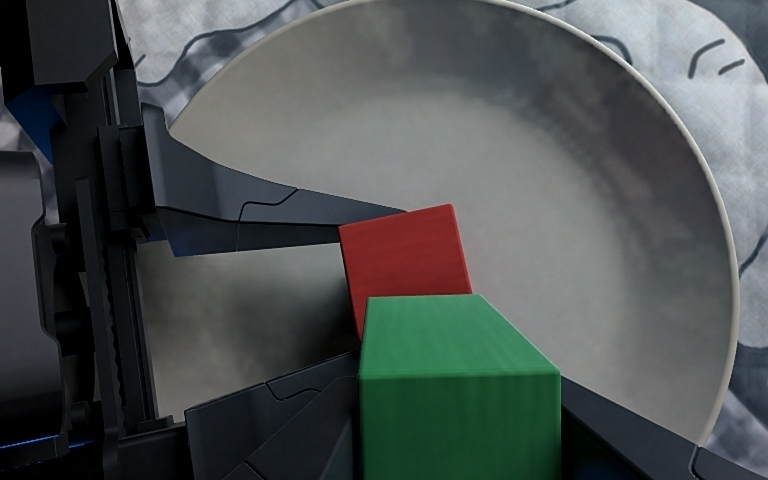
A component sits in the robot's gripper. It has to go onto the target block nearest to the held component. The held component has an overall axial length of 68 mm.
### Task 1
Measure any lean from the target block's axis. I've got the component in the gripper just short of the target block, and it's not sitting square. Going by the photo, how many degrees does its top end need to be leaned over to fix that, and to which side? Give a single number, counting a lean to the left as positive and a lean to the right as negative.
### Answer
5°
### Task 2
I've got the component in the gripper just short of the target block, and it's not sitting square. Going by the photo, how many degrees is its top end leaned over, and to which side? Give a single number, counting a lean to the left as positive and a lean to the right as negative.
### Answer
-5°
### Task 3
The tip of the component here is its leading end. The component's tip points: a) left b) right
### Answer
a
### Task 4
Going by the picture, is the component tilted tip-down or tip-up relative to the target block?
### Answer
tip-up
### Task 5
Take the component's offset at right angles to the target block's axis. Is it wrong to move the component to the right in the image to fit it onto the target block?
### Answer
Yes
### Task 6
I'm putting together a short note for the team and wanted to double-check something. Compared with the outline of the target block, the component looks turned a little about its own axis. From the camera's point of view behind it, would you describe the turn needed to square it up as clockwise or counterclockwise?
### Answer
Counterclockwise
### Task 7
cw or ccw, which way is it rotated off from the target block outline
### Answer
cw
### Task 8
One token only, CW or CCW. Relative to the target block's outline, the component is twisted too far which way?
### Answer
CW
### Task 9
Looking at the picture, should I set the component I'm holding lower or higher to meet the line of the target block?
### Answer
higher
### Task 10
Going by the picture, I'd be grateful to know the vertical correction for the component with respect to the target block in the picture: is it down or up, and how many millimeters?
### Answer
Up, 20.6 mm
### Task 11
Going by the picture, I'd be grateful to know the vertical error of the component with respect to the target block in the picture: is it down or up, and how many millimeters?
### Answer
Down, 20.6 mm
